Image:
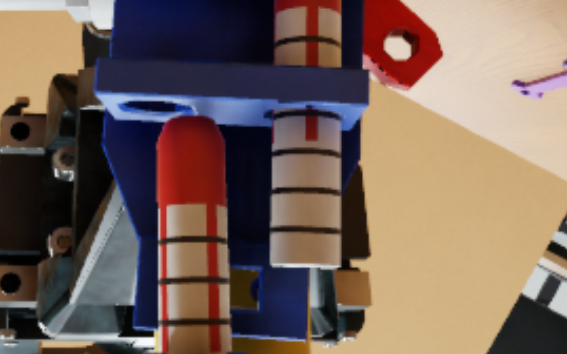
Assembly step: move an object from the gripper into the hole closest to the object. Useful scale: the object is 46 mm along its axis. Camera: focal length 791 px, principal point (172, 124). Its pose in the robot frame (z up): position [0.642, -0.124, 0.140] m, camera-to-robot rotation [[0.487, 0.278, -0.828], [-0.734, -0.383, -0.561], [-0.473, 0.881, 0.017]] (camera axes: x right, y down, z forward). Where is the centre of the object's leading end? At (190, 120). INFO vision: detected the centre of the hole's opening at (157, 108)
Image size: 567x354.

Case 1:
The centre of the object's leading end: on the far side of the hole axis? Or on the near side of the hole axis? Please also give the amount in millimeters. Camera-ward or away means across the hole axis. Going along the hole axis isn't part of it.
near side, 2.0 mm
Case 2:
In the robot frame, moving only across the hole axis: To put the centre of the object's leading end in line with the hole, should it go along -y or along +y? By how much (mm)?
+y, 2.2 mm
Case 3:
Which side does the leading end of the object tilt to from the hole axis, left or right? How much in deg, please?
left, 4 degrees
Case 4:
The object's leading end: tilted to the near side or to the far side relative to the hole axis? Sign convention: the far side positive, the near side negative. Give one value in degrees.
+5
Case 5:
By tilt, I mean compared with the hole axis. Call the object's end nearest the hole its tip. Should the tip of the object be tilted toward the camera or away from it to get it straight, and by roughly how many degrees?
Toward the camera, 5°
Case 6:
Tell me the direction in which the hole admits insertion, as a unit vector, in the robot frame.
[-0.39, 0.24, -0.89]
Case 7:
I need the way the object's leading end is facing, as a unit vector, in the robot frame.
[-0.49, 0.24, -0.84]
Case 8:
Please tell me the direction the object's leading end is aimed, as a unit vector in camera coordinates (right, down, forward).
[-0.01, -0.97, 0.26]
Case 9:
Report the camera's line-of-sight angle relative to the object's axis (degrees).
75 degrees
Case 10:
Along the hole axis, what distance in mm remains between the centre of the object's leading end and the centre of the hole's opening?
1.9 mm
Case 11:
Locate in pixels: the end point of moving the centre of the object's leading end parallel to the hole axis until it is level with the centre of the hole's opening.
(190, 107)
